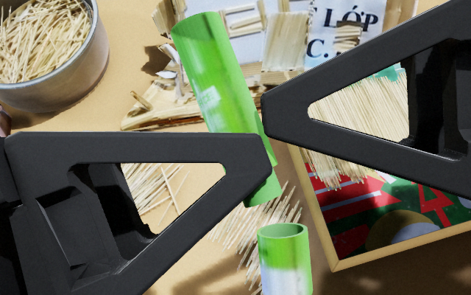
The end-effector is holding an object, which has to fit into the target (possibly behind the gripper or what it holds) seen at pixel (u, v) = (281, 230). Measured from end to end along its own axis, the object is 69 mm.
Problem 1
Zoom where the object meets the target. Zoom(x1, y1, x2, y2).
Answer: zoom(110, 15, 390, 295)
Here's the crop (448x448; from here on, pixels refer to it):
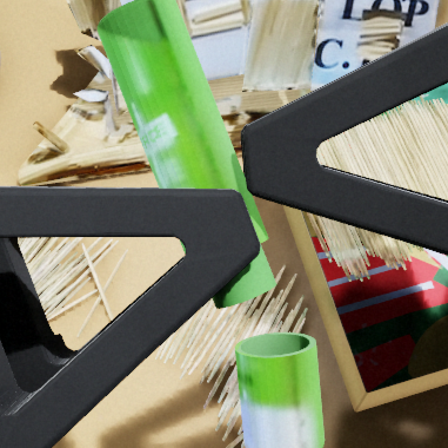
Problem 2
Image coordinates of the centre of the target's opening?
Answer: (275, 344)
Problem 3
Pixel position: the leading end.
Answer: (246, 295)
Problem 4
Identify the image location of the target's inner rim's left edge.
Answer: (240, 347)
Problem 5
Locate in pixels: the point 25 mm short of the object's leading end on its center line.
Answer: (205, 192)
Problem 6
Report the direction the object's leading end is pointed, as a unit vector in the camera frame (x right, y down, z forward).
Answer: [0.37, 0.93, 0.01]
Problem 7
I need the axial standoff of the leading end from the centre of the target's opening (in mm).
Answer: 13
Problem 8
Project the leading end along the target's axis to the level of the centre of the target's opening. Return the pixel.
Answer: (252, 351)
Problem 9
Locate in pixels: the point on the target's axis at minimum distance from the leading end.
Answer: (269, 289)
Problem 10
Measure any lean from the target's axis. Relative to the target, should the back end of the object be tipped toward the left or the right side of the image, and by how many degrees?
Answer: Toward the right side, 16 degrees
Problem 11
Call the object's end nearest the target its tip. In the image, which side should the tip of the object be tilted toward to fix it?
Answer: Left
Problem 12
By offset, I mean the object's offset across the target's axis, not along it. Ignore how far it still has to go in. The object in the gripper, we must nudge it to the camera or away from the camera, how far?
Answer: Away from the camera, 4 mm.
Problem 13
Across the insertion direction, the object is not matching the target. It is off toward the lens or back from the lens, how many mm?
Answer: Toward the lens, 4 mm.
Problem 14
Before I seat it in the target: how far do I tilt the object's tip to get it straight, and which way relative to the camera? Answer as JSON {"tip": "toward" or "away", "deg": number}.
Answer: {"tip": "away", "deg": 5}
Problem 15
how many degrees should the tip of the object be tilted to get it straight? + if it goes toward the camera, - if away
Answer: -5°
